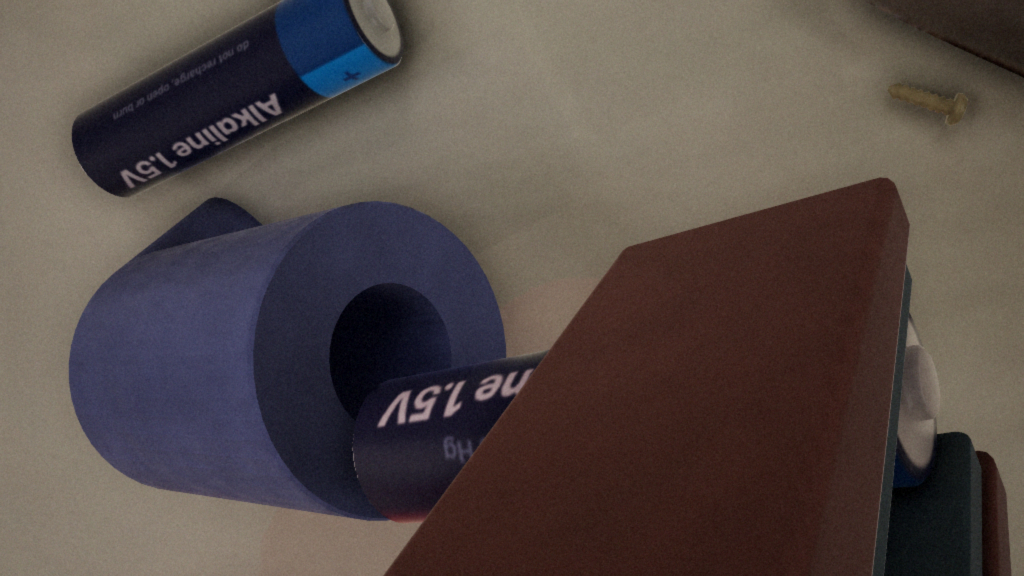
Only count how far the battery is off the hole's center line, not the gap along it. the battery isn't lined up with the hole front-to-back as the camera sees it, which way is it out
forward, toward the camera
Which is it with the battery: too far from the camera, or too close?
Too close to the camera, 5 mm.
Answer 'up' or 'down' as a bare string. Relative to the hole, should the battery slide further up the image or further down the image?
up
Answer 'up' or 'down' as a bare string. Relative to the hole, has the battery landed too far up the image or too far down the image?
down
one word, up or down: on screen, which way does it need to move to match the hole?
up
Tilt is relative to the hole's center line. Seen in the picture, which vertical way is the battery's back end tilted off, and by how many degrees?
Up, 7°
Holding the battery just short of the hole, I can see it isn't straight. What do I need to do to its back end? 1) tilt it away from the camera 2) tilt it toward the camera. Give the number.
2
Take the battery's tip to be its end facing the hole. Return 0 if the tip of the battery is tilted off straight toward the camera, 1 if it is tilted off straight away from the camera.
0
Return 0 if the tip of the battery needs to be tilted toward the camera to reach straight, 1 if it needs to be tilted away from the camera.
1
